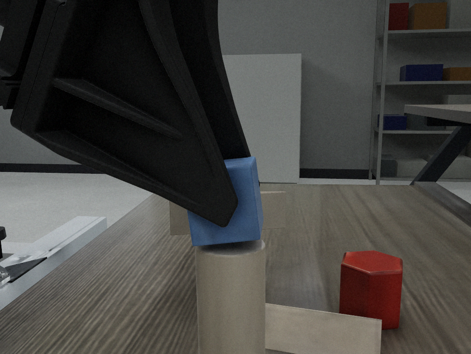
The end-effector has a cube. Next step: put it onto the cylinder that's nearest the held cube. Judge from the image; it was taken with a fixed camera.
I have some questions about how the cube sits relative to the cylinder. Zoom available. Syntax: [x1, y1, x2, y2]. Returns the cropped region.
[170, 180, 300, 310]
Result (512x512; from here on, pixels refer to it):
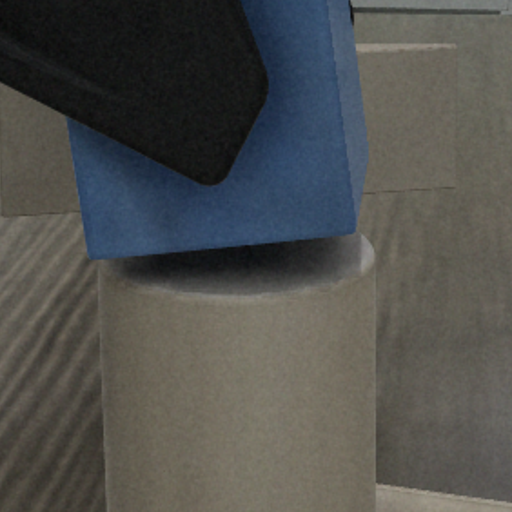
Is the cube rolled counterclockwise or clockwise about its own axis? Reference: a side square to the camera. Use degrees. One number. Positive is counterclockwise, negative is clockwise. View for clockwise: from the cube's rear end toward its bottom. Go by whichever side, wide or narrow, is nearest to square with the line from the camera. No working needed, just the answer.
-9
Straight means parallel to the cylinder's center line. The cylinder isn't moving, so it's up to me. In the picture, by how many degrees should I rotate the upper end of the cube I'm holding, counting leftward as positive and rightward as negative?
-7°
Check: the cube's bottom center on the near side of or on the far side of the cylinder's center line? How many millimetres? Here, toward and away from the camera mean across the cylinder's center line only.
Far side, 0.7 mm
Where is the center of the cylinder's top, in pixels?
[237, 245]
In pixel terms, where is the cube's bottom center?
[237, 206]
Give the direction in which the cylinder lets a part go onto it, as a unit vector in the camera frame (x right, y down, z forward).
[0.01, 0.98, 0.19]
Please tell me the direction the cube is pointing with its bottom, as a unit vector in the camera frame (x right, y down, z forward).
[0.13, 0.98, 0.15]
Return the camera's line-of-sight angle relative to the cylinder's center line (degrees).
71°
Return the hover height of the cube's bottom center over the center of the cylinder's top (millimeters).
4.1 mm
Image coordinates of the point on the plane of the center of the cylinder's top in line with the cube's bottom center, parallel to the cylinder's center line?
[238, 243]
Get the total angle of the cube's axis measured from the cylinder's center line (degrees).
7°
